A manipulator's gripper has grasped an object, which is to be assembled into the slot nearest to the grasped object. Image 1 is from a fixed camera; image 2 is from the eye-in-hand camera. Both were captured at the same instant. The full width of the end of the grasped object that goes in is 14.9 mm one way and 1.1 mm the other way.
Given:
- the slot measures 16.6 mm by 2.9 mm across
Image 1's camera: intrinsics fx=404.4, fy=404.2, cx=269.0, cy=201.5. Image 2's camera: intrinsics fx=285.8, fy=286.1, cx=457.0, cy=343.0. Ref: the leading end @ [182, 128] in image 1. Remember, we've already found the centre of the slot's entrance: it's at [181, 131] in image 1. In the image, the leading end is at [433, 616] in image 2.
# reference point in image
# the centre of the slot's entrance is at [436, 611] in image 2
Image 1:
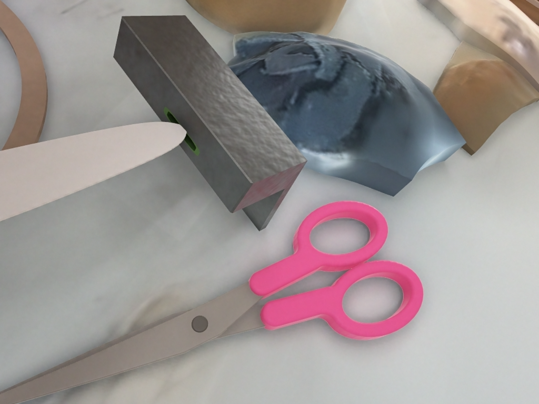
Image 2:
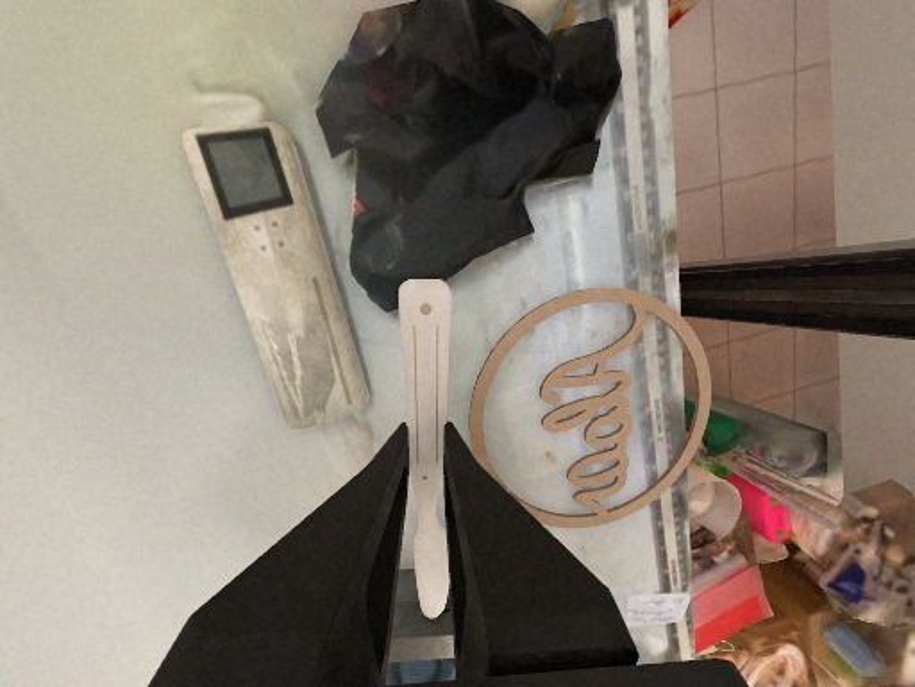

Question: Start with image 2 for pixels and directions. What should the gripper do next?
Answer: Swing the object's back end 3° to the right, pivoting on its leading end. Twist it 6° clockwise, as seen from its back end. Shift the object 1.2 mm to the right and 3.6 mm away from the viewer. Then guide it straight in.
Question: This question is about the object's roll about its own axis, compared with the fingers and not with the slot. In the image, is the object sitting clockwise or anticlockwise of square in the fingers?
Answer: anticlockwise
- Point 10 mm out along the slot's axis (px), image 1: [155, 137]
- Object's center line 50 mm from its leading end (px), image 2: [433, 564]
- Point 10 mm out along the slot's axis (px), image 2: [437, 601]
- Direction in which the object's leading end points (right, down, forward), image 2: [-0.03, 0.91, 0.40]
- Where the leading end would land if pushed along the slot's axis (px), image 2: [433, 618]
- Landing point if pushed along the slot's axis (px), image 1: [187, 127]
